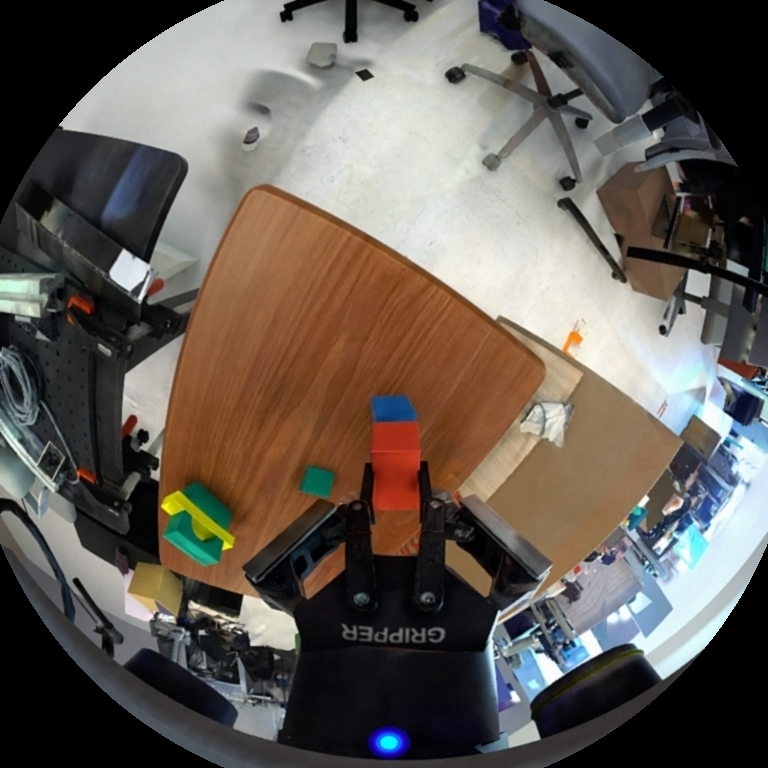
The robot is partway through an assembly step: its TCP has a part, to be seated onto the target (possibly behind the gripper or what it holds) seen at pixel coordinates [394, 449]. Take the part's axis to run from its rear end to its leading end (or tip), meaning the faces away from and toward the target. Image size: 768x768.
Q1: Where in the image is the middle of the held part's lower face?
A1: (396, 453)

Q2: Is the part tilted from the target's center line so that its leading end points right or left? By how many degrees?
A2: Right, 13°

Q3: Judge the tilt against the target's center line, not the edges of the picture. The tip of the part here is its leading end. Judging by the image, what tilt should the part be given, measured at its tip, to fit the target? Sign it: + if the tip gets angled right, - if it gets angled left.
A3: -13°

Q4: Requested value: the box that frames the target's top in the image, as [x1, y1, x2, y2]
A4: [374, 413, 417, 479]

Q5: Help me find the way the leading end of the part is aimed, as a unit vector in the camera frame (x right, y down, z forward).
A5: [0.03, -0.50, 0.86]

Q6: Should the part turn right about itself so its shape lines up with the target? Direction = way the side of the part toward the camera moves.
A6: Yes

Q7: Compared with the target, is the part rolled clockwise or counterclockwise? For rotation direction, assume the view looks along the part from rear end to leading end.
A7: Counterclockwise

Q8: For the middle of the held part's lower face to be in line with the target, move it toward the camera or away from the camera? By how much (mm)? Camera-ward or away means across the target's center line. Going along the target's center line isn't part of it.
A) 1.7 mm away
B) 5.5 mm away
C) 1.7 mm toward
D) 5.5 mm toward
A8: A

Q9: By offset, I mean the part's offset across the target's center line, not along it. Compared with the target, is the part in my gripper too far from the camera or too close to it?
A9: It's too close to the camera.

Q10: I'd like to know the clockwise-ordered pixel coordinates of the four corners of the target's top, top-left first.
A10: (376, 416), (417, 413), (409, 476), (374, 479)

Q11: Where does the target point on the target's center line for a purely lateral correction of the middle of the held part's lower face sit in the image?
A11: (396, 455)

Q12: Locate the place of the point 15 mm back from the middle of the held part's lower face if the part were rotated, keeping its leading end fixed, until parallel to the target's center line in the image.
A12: (401, 467)

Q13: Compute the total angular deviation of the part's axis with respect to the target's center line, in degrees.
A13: 13°
